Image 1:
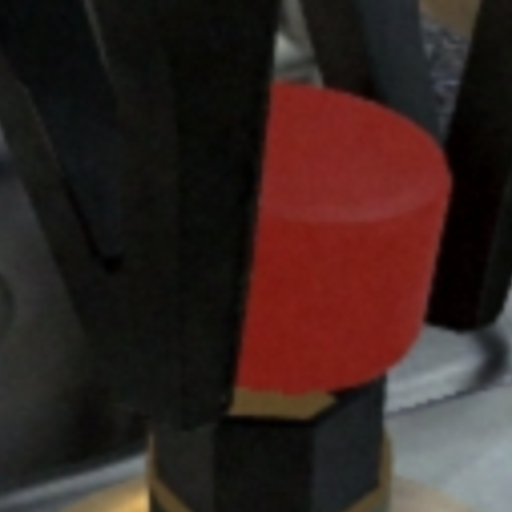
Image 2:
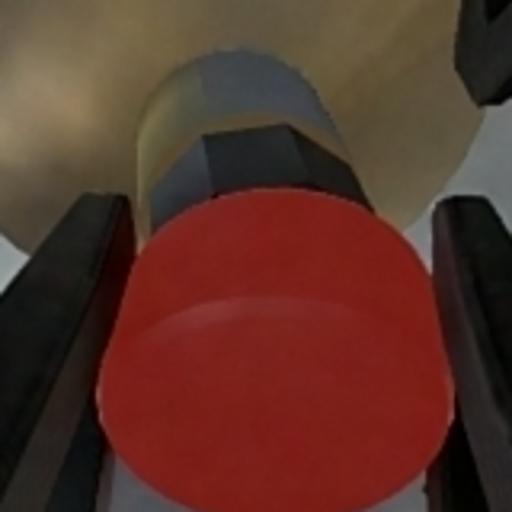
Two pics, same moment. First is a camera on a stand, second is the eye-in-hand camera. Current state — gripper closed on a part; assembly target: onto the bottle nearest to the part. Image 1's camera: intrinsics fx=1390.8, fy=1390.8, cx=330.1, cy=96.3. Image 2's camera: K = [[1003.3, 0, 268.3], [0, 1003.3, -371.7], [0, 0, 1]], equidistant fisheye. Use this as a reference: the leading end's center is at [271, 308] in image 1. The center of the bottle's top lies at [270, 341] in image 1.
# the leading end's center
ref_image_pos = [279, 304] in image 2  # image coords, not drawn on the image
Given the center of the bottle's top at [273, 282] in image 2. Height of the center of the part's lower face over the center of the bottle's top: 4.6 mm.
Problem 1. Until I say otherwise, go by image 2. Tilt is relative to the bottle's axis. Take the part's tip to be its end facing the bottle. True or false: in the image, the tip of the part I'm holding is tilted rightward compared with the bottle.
True
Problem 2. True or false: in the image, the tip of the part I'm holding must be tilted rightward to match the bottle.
False
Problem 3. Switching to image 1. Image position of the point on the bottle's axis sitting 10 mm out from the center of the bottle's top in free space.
[270, 269]
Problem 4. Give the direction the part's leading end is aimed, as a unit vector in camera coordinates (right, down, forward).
[-0.14, 0.90, 0.40]
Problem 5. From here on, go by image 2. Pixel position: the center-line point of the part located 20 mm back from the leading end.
[274, 427]
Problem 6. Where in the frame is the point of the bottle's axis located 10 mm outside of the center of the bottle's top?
[289, 332]
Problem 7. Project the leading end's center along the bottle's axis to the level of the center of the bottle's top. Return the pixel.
[273, 282]
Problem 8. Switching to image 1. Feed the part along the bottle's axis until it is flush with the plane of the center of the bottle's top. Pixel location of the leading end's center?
[271, 341]
